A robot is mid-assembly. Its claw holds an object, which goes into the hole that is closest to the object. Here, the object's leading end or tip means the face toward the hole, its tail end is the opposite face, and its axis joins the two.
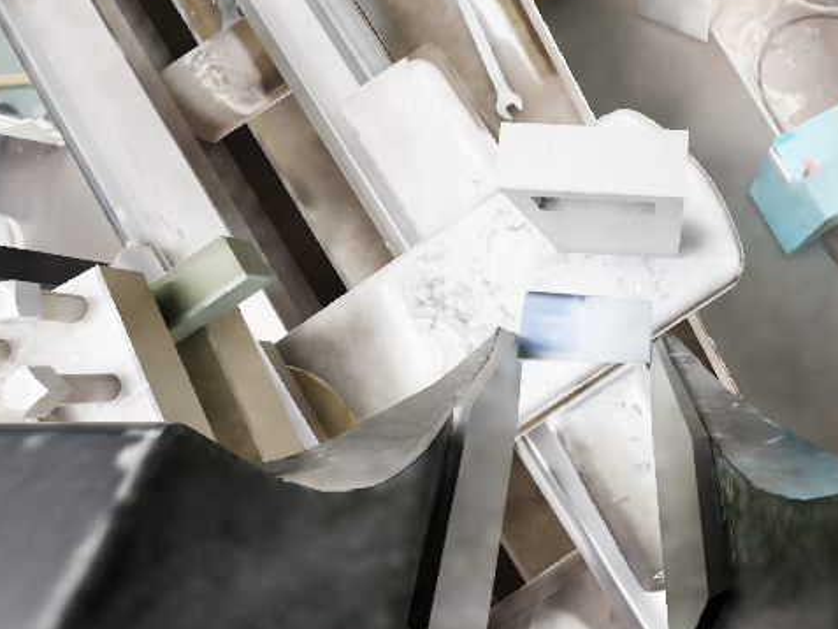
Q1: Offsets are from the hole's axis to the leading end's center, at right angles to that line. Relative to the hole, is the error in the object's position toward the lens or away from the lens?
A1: Toward the lens

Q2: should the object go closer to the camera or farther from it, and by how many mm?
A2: farther from the camera, 11.3 mm

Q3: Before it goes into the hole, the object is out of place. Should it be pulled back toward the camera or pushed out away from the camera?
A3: Pushed out

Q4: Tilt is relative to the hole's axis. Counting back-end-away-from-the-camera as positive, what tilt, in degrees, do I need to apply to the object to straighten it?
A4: -1.6 degrees

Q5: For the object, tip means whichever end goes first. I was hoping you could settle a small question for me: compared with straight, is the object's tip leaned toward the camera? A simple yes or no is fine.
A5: Yes

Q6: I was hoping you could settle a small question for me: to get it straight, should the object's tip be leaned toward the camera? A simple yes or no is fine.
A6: No
